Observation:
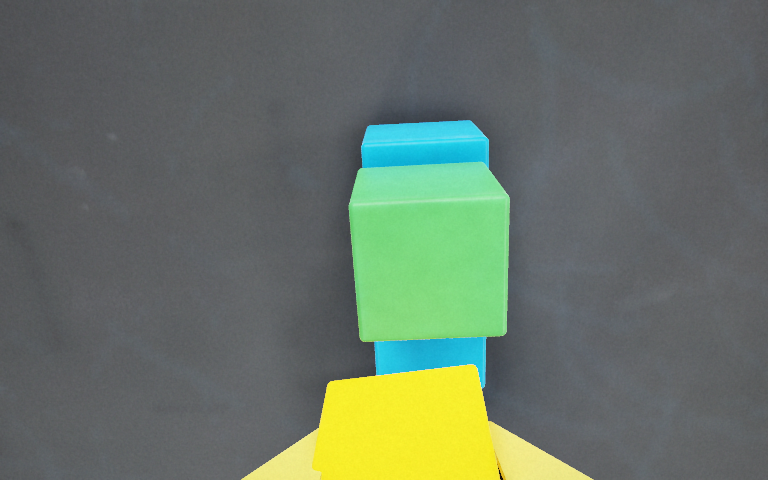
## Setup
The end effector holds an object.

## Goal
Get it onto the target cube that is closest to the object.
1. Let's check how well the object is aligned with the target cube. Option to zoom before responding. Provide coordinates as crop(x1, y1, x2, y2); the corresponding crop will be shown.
crop(220, 170, 530, 480)
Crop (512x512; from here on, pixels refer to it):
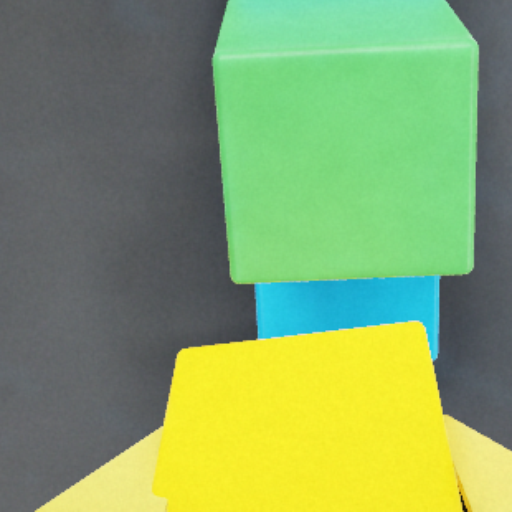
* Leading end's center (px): (316, 426)
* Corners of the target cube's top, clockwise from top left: (249, 207), (443, 200), (439, 364), (258, 369)
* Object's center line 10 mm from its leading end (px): (318, 488)
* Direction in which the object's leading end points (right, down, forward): [0.03, -0.40, 0.92]
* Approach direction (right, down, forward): [0.01, -0.35, 0.94]
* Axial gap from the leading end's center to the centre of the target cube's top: 33.6 mm
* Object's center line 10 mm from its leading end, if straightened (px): (319, 485)
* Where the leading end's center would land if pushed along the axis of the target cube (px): (309, 286)
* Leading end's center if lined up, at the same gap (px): (364, 429)
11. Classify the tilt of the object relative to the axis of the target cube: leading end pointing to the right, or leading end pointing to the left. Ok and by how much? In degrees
Right, 1°
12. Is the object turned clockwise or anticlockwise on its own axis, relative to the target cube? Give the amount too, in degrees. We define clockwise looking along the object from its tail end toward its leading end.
Anticlockwise, 7°
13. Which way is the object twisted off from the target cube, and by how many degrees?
Counterclockwise, 7°
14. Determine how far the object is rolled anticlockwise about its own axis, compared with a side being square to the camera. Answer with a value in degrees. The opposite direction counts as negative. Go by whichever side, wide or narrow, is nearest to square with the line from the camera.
+8
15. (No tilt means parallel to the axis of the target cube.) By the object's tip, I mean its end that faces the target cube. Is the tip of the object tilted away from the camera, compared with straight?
No
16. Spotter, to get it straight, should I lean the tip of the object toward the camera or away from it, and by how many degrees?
Away from the camera, 3°
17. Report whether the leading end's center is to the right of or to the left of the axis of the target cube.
Left
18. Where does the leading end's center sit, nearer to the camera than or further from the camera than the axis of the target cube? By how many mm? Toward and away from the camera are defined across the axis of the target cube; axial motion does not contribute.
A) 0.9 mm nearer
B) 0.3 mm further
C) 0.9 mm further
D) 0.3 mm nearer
A
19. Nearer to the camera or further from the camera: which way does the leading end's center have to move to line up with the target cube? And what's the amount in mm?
Further, 0.9 mm
